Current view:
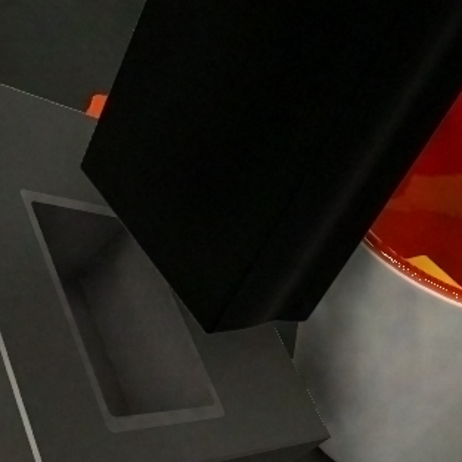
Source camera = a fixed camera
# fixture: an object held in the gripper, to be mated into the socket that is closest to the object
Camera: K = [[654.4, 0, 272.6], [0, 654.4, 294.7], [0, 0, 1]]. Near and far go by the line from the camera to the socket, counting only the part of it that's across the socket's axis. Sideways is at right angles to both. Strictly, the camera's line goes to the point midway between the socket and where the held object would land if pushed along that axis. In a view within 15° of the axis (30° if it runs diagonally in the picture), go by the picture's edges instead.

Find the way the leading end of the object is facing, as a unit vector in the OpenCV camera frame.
[-0.47, 0.75, 0.47]
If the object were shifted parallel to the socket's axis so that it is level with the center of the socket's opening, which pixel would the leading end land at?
(133, 300)
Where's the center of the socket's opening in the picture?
(124, 304)
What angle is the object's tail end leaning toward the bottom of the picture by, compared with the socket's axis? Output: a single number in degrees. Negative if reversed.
-16
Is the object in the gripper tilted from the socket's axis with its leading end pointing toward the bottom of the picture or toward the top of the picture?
Down
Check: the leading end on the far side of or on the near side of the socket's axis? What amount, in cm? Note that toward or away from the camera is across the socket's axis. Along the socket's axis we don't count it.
0.3 cm to the far side
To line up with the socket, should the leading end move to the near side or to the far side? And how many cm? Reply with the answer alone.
0.3 cm to the near side
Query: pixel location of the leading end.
(190, 245)
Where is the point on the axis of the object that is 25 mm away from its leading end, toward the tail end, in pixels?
(243, 143)
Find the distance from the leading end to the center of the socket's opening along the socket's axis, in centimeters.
2.0
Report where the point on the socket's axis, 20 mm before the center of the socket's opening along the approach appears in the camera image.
(181, 249)
